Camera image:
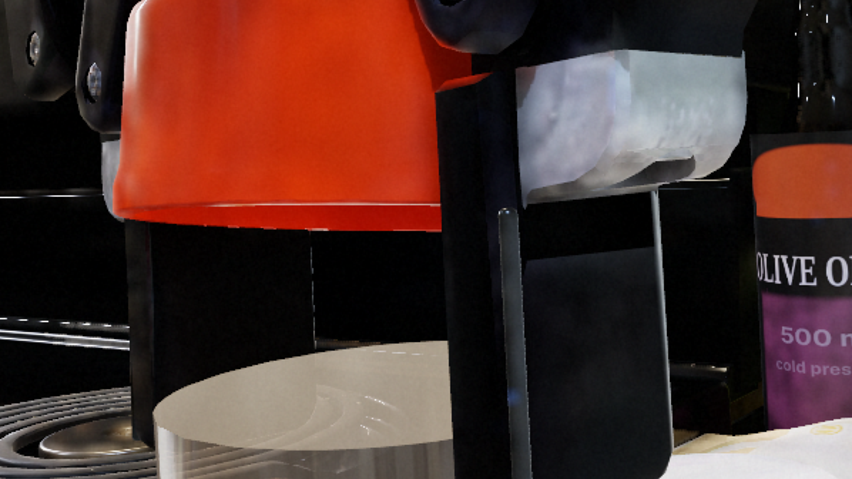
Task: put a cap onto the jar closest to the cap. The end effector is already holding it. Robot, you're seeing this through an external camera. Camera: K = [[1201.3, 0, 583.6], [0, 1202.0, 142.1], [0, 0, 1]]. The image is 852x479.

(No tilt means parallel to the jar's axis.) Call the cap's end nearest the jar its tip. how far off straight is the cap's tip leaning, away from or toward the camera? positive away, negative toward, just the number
-6.5°

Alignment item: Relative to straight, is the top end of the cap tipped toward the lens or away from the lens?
The top end is tipped 6.5° away from the lens.

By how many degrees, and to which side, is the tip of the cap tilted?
3.7° to the left

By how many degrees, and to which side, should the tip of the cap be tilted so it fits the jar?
3.7° to the right

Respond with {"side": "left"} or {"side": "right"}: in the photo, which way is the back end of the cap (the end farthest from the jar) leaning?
{"side": "right"}
